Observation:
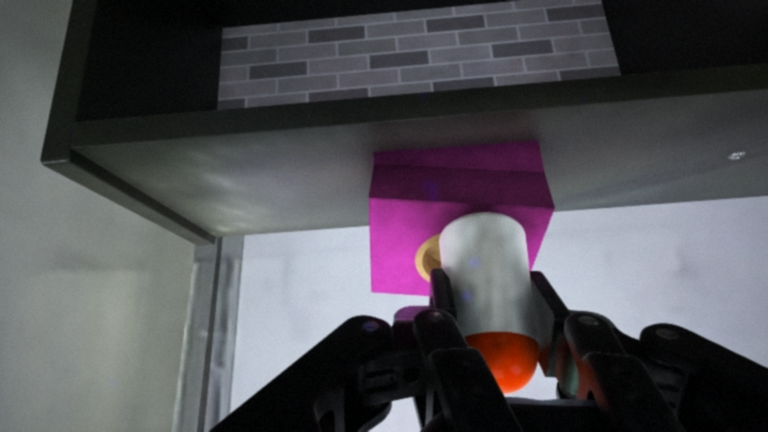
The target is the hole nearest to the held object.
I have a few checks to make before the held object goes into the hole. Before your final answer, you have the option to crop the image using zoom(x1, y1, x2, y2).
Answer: zoom(280, 2, 710, 432)
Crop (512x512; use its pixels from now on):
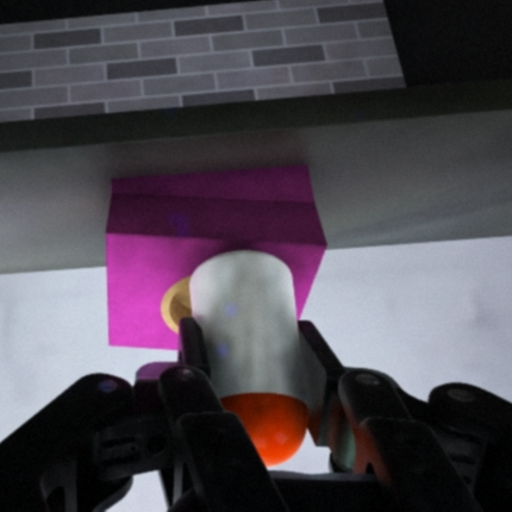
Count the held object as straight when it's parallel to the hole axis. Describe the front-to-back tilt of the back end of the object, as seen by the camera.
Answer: Leaning away from the camera
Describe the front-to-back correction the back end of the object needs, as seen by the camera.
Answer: Leaning toward the camera
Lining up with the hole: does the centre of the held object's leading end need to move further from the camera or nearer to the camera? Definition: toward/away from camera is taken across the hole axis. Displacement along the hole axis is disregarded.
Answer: further
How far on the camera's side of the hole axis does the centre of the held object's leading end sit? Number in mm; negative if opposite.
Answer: +24.5
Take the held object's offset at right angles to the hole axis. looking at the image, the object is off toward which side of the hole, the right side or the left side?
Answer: the right side
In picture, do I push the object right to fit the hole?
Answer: No
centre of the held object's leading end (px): (239, 276)
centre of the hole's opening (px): (217, 309)
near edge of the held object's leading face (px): (237, 247)
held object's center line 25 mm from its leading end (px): (246, 343)
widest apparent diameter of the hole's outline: 97 px
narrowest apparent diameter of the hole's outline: 62 px
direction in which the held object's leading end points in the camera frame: [0.04, -0.80, 0.60]
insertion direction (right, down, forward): [0.08, -0.69, 0.72]
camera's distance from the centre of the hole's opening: 20.3 cm
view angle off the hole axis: 50 degrees
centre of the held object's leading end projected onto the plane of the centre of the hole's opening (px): (237, 262)
